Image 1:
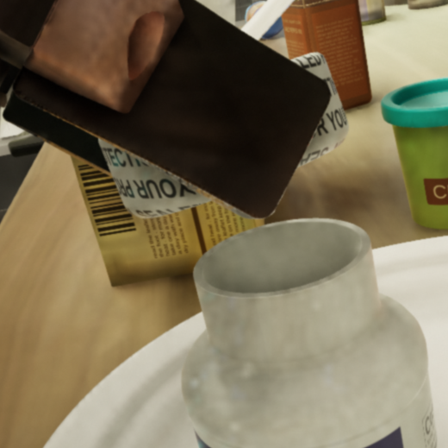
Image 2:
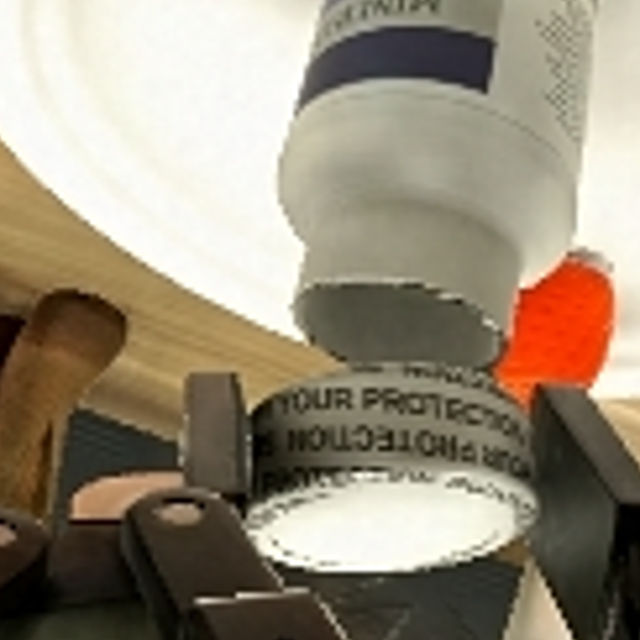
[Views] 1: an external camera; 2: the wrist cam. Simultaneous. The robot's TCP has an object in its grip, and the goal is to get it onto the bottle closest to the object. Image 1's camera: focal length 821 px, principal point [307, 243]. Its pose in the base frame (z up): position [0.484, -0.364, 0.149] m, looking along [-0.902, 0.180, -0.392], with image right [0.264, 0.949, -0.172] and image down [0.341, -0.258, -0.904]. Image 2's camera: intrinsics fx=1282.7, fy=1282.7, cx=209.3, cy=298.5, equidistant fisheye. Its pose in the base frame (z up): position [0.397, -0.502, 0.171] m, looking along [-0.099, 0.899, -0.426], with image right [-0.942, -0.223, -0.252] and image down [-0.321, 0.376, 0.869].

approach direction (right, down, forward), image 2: [0.25, -0.87, 0.43]
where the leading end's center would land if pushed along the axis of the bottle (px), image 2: [404, 322]
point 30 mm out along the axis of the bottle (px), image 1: [247, 88]
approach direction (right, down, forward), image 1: [0.17, 0.90, 0.39]
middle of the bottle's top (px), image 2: [398, 333]
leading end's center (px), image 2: [382, 423]

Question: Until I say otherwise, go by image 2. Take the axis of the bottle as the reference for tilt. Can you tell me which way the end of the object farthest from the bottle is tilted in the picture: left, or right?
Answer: Right

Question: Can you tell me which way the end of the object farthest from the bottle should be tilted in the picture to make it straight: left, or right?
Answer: Left

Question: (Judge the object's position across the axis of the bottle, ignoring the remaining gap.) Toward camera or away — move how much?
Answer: 4.0 mm away from the camera.

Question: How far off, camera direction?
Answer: 4.0 mm too close to the camera.

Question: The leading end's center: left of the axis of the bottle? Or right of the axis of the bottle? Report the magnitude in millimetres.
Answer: 0.4 mm right
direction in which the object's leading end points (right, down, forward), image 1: [0.34, 0.92, 0.19]

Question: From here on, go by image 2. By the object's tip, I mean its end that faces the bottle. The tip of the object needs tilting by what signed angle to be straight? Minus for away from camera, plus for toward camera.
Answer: +3.3°
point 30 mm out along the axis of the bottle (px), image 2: [354, 530]
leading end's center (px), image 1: [242, 178]
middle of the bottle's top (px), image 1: [280, 253]
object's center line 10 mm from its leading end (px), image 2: [386, 492]
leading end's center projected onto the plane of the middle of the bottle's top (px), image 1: [260, 261]

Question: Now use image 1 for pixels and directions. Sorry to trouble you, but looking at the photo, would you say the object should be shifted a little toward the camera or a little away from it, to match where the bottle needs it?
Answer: away
